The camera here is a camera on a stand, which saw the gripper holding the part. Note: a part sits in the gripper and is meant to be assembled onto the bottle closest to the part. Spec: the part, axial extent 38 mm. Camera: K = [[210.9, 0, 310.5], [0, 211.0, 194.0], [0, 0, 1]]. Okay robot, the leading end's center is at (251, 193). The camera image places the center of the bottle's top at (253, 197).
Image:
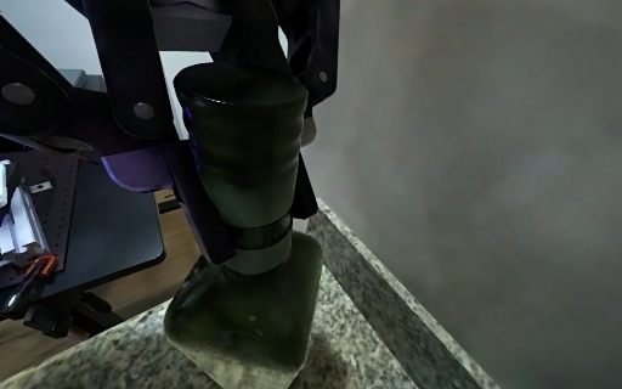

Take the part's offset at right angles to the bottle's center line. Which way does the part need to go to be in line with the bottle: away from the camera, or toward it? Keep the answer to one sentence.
It needs to go toward the camera.

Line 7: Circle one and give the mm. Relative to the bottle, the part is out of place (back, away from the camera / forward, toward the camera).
Back, away from the camera, 2 mm

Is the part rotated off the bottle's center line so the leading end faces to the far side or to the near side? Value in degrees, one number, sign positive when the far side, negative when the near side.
1

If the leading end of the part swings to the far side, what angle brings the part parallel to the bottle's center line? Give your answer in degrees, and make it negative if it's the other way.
-1

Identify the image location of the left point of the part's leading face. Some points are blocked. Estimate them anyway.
(205, 195)

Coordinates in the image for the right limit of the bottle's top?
(291, 196)

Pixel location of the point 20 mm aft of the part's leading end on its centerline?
(248, 145)

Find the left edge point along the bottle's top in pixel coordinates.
(212, 199)

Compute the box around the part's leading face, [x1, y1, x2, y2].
[205, 167, 293, 227]

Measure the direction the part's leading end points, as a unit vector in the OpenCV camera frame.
[-0.16, 0.71, 0.68]

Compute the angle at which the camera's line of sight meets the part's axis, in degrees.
46

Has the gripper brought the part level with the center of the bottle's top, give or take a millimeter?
Yes

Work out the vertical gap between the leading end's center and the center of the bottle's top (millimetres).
1

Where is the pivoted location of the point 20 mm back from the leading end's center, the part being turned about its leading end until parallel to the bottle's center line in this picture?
(248, 144)

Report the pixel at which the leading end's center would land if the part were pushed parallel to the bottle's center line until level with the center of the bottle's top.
(251, 194)

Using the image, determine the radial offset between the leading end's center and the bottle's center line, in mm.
2
